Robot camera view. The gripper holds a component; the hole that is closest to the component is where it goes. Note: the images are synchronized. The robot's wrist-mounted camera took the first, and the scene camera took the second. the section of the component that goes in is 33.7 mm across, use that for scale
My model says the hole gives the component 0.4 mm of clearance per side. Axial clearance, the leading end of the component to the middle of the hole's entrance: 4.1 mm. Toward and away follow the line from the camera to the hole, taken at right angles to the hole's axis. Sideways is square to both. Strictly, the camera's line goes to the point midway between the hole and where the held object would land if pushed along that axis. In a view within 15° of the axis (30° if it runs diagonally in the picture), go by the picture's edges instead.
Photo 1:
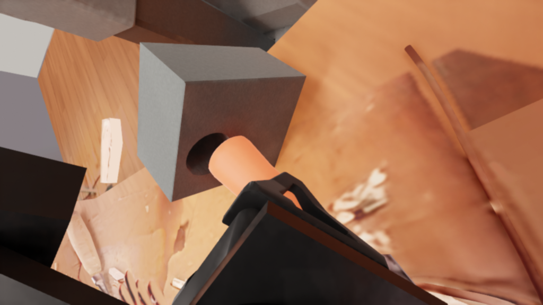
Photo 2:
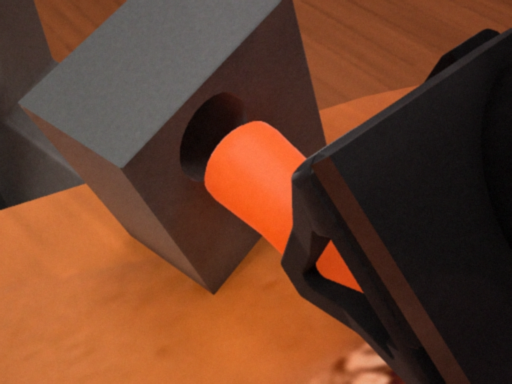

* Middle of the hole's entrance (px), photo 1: (209, 154)
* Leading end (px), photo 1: (226, 152)
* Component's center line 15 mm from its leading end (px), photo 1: (240, 166)
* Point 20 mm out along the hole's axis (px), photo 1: (226, 172)
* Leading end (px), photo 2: (234, 154)
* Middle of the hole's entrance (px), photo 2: (215, 138)
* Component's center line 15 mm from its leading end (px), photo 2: (262, 178)
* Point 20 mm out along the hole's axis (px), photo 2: (256, 160)
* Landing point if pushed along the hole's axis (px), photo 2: (226, 150)
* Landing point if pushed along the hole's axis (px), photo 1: (222, 149)

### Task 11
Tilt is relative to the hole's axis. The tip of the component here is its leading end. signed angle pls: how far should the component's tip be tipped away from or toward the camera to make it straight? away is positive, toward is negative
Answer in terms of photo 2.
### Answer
+4.3°

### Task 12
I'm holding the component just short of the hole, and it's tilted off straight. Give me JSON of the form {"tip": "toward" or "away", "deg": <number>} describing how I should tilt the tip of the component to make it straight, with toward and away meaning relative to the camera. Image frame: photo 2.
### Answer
{"tip": "away", "deg": 4.3}

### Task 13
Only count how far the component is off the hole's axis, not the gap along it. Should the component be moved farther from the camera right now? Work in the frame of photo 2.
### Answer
No

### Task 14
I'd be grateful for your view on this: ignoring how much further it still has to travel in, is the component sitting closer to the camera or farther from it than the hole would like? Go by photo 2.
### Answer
farther

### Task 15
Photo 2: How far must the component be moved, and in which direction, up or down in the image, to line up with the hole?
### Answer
2 mm up

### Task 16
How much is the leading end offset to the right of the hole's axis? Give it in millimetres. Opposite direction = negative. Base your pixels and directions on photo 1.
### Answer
+9

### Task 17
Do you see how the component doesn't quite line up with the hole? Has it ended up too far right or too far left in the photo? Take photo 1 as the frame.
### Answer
It's ended up too far right.

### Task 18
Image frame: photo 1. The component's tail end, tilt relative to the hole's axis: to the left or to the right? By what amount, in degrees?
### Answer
0.4 degrees right
